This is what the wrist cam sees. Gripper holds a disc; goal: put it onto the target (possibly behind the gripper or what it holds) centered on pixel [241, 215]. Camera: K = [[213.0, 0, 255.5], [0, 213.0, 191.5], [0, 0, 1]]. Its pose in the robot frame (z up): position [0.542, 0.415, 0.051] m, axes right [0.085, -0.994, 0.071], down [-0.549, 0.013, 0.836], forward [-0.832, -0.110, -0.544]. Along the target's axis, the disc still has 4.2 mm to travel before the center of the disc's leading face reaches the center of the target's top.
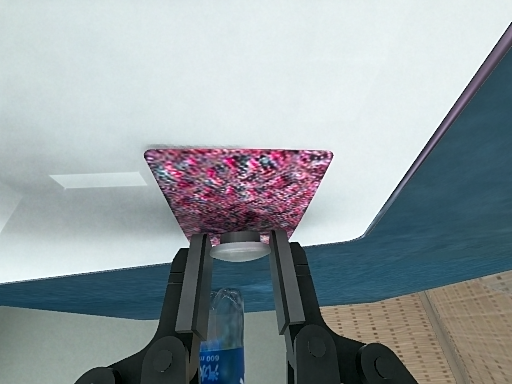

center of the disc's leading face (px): [240, 235]
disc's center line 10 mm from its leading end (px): [240, 256]
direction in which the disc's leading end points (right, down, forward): [-0.06, -0.93, 0.36]
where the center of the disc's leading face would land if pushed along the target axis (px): [239, 227]
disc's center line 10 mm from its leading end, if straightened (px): [240, 256]

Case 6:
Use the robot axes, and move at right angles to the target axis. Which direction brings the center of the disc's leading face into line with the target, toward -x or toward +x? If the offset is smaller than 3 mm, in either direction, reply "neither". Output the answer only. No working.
+x

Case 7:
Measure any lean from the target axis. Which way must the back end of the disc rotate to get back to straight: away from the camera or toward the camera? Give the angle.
Toward the camera, 12°

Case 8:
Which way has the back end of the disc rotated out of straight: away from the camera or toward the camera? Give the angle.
Away from the camera, 12°

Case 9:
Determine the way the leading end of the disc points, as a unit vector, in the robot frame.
[0.21, 0.01, -0.98]

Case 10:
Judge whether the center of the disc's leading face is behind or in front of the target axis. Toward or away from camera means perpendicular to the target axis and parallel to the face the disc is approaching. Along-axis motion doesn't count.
behind

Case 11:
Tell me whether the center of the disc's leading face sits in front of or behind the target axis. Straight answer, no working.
behind

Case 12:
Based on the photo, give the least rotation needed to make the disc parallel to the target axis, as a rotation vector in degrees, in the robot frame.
[0, 12, 0]

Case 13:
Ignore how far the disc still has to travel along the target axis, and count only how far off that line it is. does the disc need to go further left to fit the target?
no

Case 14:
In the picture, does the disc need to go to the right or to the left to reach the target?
It needs to go to the right.
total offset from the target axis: 12.2 mm
